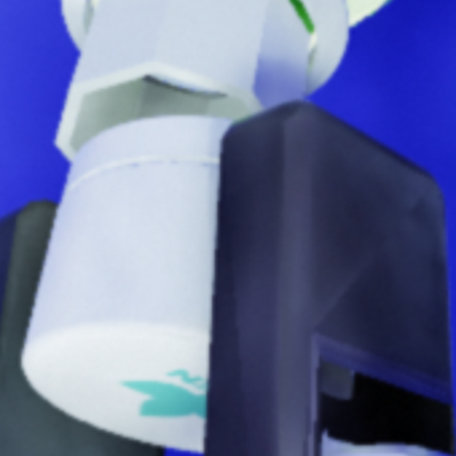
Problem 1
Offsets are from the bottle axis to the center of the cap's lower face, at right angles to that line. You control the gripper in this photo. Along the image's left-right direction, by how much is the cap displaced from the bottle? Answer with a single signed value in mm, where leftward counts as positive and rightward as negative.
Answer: -6 mm
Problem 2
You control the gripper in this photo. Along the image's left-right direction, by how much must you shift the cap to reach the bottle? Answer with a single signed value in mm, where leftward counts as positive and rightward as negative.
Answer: +6 mm
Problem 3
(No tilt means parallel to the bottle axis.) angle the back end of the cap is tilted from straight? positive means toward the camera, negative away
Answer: -6.8°
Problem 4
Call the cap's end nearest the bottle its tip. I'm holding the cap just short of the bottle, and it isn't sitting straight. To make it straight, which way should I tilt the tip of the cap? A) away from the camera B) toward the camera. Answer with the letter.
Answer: A
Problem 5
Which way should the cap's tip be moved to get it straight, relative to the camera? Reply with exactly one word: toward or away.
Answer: away
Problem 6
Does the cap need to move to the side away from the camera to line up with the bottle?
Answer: No
